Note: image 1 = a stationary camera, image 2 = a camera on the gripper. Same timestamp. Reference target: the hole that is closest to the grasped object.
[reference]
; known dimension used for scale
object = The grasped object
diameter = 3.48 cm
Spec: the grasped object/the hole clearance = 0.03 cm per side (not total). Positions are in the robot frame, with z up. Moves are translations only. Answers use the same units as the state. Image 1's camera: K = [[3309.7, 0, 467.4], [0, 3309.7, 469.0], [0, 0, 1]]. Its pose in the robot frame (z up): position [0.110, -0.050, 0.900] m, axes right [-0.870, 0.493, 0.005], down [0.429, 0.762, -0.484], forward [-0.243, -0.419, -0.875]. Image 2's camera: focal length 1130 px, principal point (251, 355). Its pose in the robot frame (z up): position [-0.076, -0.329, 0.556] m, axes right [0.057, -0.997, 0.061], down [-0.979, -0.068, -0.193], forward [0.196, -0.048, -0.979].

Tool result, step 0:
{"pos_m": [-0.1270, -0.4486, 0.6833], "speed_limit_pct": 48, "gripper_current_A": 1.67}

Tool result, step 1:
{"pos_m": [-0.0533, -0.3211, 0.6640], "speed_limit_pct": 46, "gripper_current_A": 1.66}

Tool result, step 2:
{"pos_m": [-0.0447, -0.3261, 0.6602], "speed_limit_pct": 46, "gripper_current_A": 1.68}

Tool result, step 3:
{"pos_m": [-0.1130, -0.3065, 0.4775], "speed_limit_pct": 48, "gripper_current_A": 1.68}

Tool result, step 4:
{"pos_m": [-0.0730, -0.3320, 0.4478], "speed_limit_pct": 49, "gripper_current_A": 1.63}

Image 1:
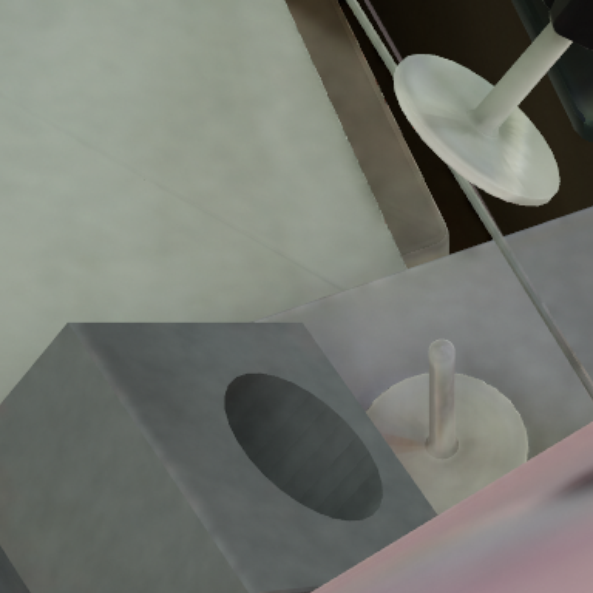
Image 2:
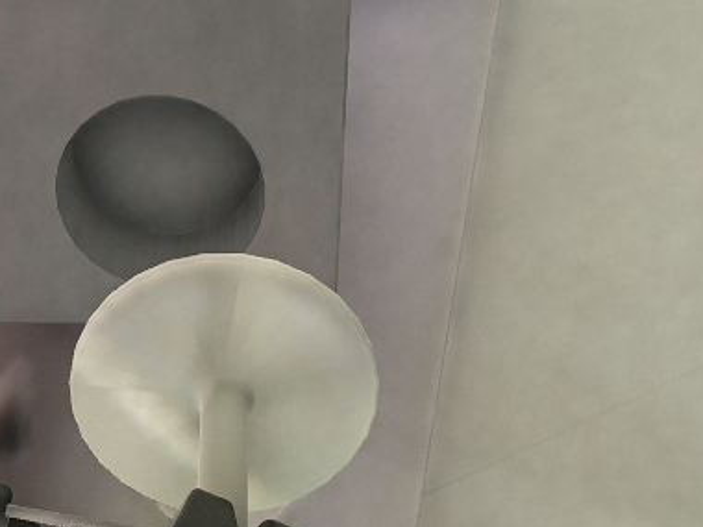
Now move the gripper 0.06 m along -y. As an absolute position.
[-0.0730, -0.3920, 0.4478]
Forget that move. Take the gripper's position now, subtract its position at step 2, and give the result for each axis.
[-0.0283, -0.0059, -0.2124]
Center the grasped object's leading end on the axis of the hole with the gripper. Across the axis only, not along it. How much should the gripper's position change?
[-0.0063, 0.0114, -0.0060]
